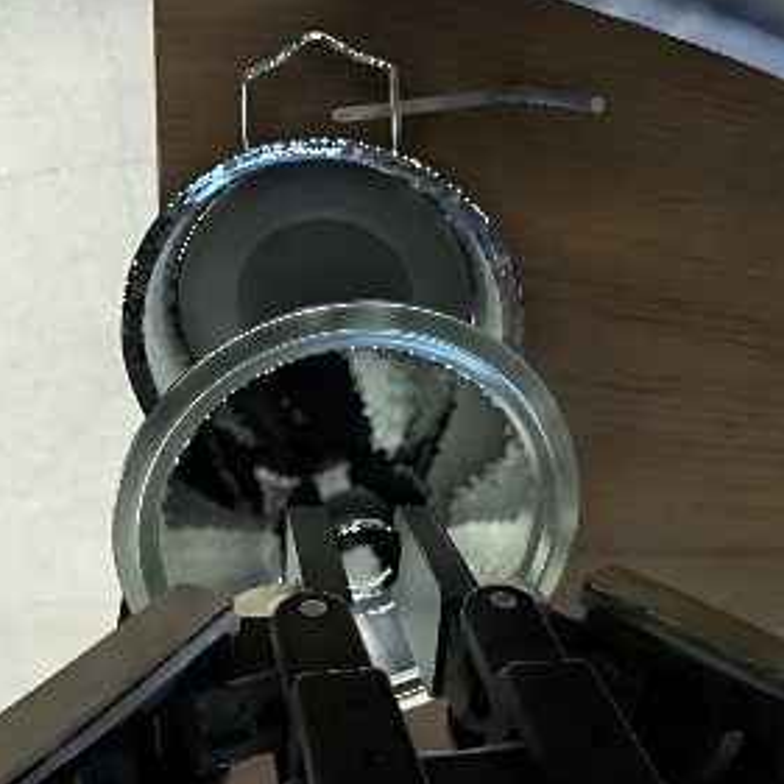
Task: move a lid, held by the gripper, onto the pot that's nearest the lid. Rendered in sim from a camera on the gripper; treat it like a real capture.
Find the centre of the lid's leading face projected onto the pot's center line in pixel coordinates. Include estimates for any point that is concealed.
x=316, y=430
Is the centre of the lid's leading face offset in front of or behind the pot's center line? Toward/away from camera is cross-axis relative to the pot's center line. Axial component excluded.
behind
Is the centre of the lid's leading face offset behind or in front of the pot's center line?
behind
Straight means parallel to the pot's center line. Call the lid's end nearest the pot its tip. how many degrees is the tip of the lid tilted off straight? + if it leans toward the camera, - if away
-5°
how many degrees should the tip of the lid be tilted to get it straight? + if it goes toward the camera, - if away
+5°
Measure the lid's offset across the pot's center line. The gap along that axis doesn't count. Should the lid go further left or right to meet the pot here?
left
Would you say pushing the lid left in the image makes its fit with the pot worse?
No
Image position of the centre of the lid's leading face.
x=352, y=532
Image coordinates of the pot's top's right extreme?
x=526, y=351
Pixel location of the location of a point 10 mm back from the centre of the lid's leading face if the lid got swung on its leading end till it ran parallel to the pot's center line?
x=352, y=561
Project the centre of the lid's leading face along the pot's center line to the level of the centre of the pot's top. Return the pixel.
x=352, y=432
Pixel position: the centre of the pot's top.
x=322, y=344
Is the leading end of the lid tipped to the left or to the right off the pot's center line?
left
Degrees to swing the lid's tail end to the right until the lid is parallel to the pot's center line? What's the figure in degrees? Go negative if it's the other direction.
-10
